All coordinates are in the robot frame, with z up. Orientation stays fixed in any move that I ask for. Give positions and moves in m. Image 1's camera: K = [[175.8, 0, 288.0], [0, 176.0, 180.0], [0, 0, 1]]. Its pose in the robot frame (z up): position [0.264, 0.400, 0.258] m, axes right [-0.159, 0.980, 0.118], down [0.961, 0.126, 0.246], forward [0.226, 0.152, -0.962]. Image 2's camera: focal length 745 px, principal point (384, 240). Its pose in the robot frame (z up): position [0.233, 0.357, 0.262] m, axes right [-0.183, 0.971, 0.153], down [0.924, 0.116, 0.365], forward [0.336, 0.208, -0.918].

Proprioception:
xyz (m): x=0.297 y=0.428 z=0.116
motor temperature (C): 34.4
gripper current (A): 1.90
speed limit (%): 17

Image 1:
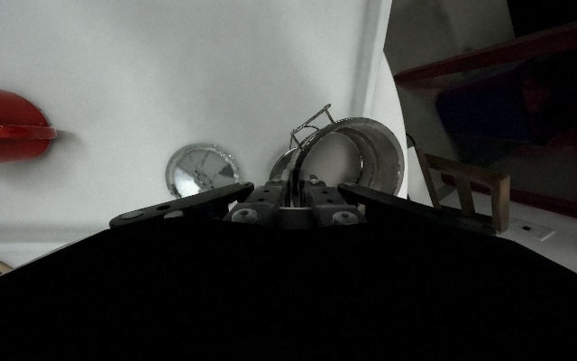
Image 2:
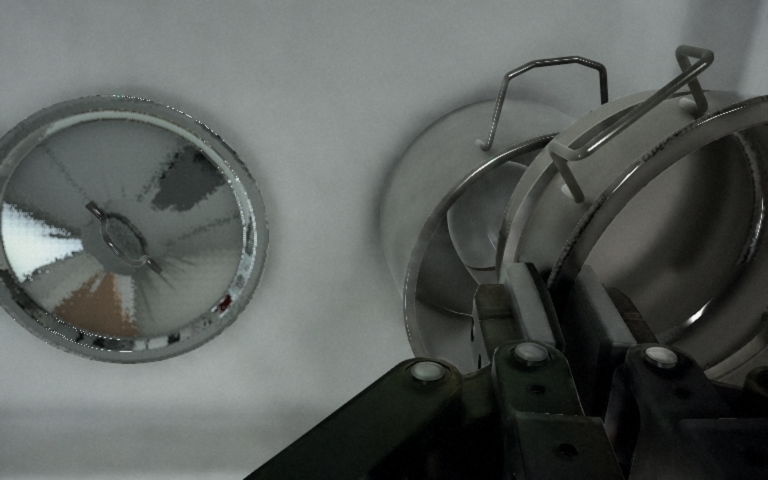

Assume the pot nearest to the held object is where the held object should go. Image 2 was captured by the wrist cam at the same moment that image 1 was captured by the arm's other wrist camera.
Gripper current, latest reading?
1.90 A
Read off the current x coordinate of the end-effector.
0.297
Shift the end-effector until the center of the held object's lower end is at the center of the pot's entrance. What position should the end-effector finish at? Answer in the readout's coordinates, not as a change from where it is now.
x=0.320 y=0.418 z=0.106
